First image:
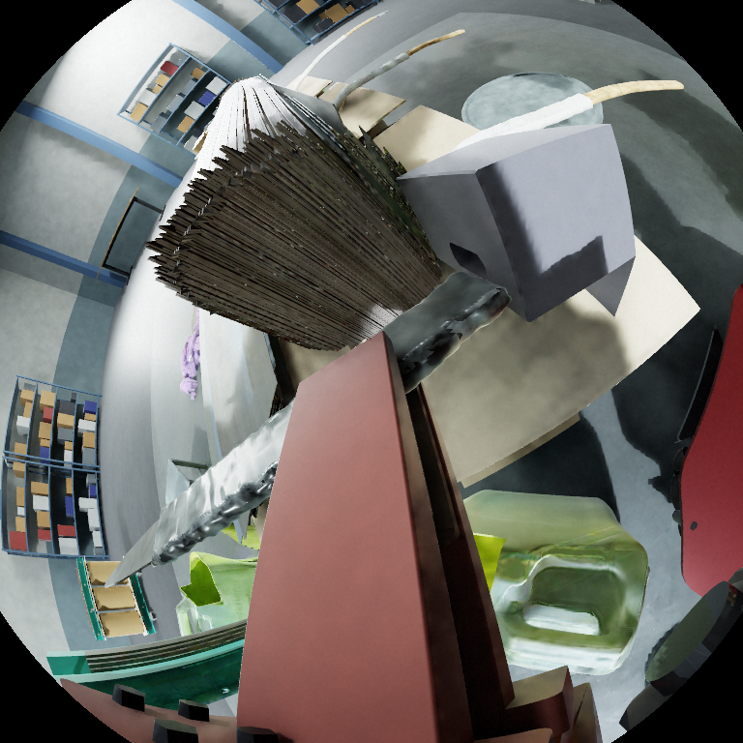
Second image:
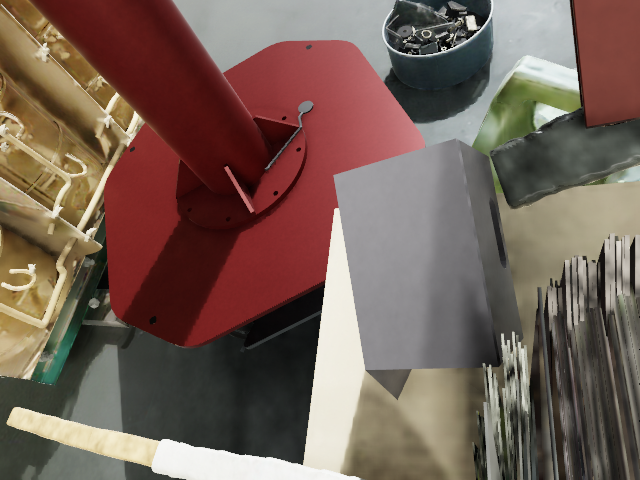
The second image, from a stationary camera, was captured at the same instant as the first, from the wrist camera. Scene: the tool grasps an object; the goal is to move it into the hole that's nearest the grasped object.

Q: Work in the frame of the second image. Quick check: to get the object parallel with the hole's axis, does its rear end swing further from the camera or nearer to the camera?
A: nearer
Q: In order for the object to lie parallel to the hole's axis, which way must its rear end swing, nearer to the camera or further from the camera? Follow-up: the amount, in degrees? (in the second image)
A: nearer, 5°
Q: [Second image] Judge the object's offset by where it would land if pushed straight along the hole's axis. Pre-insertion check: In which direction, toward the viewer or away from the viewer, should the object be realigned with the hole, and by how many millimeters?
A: Toward the viewer, 1.8 mm
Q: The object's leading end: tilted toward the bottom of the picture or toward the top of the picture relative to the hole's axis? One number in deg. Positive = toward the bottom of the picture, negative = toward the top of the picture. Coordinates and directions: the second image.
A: 9
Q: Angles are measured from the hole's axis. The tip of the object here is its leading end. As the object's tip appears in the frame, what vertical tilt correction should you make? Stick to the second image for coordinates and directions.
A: Tip tilted up
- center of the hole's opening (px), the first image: (467, 260)
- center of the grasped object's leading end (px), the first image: (485, 284)
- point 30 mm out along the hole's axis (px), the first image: (380, 309)
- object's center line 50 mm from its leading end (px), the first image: (326, 409)
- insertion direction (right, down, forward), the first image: [0.86, -0.49, -0.17]
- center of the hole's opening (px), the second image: (497, 232)
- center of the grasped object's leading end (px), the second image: (498, 181)
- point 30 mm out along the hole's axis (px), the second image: (602, 214)
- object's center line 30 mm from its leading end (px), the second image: (598, 141)
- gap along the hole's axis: 3.2 mm
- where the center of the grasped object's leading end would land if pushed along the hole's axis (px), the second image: (488, 183)
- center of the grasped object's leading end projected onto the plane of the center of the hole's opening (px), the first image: (496, 278)
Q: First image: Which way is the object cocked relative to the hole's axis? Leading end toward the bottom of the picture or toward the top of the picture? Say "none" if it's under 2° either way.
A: up
